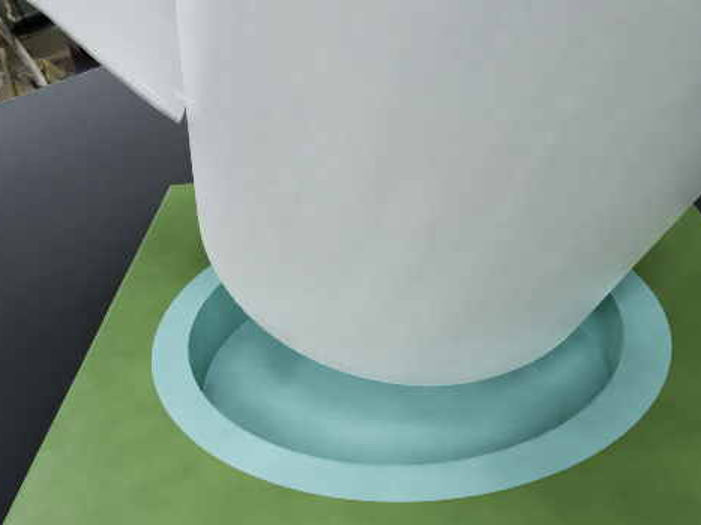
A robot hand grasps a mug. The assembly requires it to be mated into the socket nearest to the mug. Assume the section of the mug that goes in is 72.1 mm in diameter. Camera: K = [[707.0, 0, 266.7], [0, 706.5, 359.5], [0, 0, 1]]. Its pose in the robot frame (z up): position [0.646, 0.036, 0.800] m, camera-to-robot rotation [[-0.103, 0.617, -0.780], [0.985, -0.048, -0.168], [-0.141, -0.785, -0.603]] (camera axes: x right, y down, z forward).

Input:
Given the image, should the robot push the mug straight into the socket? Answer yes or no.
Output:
No. Swing the mug's tail end 14 degrees left and 20 degrees away from the camera, pivoting on its lower end. Move the mug 6.7 mm towards the camera. Then slide it straight in.
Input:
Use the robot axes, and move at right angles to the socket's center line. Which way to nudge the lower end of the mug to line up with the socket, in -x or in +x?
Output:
+x
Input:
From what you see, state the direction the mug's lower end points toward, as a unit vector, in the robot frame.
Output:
[-0.34, -0.23, -0.91]
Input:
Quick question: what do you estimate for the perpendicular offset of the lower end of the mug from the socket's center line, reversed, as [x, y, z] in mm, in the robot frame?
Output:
[6.7, -1.4, 0.0]
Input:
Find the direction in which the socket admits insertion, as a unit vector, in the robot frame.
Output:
[0.00, 0.00, -1.00]
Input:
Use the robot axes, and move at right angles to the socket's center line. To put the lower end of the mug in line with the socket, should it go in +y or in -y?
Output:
-y
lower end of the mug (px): (396,223)
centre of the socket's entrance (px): (393,315)
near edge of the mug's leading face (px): (384,391)
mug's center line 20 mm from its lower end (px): (424,135)
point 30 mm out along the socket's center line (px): (386,161)
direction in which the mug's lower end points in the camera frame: [-0.06, 0.52, 0.85]
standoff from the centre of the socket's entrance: 15.5 mm
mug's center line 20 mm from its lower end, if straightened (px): (392,112)
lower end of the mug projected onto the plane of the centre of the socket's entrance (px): (399,295)
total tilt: 24 degrees
